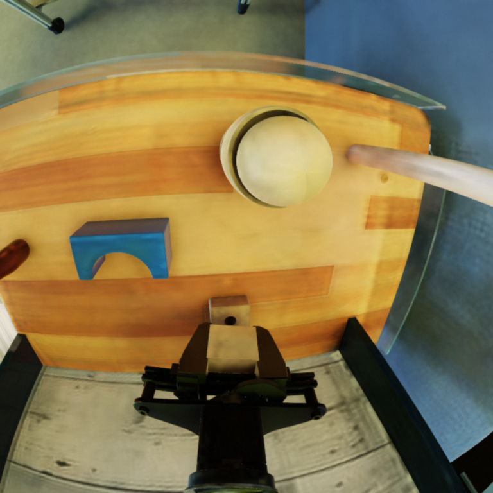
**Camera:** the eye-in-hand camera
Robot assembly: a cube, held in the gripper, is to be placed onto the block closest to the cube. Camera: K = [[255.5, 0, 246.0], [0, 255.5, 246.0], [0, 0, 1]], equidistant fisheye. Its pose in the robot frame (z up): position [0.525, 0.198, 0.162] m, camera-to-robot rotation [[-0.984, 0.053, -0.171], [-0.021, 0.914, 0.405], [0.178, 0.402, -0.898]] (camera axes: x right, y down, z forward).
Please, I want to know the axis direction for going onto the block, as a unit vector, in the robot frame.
[0.00, 0.00, -1.00]
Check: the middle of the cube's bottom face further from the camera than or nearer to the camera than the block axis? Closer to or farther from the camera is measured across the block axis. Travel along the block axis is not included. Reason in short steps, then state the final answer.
Leading end at (231, 340), block at (230, 321)
Gap along the axis ≈ 23.2 mm
Pushed straight on, it lands at (227, 319)
Its miss has a component of 2.9 px nearer to the camera
Scale that way ≈ 0.99 px/mm
Offset = 2.9 / 0.99 = 2.9 mm
Answer: nearer
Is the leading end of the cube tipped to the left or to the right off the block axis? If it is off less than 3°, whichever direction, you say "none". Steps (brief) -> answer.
Leading end at (231, 340)
20 mm back along its center line: (231, 363)
If it were straight, that would be at (235, 362)
The difference has a component of 4.4 px to the left
At about 1.61 px/mm, that's 4.4 / 1.61 = 2.7 mm
Its rear end leans asin(2.7 / 20) = 8° that way, so its leading end points to the right
Answer: right
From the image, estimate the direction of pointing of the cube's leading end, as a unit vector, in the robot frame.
[-0.14, 0.00, -0.99]
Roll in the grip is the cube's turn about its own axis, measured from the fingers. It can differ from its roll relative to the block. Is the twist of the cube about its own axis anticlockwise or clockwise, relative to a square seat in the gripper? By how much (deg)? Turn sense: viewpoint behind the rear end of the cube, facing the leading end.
1° clockwise
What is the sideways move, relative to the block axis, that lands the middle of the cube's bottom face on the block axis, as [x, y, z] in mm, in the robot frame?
[-2.4, 2.7, 0.0]
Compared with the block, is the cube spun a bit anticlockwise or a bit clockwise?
clockwise
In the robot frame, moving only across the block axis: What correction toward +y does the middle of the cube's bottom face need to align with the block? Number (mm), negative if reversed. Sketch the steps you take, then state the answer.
Move to the right ≈ 2.0 mm, along [-0.99, -0.13, 0.00]
Move further from the camera ≈ 3.0 mm, along [-0.13, 0.99, 0.00]
y: 2.0 × -0.13 + 3.0 × 0.99 = 2.7 mm
Answer: 2.7
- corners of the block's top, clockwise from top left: (209, 308), (251, 304), (249, 333), (211, 337)
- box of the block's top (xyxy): [209, 304, 251, 337]
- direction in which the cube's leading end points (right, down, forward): [-0.04, -0.41, 0.91]
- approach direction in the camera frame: [-0.18, -0.40, 0.90]
